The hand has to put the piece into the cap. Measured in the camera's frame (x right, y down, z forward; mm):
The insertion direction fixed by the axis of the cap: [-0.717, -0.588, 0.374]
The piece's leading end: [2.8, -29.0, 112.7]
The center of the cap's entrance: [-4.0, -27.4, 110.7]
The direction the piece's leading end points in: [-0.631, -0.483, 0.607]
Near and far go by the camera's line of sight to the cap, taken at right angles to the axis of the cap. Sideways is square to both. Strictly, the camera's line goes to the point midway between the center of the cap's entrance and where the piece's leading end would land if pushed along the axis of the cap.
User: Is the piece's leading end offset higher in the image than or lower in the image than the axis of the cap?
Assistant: Higher
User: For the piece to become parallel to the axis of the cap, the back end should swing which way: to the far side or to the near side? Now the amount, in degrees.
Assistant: 14.7 degrees to the far side
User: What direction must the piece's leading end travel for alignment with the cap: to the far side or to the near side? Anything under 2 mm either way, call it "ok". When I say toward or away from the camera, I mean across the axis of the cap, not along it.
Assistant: Near side
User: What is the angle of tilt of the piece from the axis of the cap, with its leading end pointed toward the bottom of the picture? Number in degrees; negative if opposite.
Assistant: 4.8
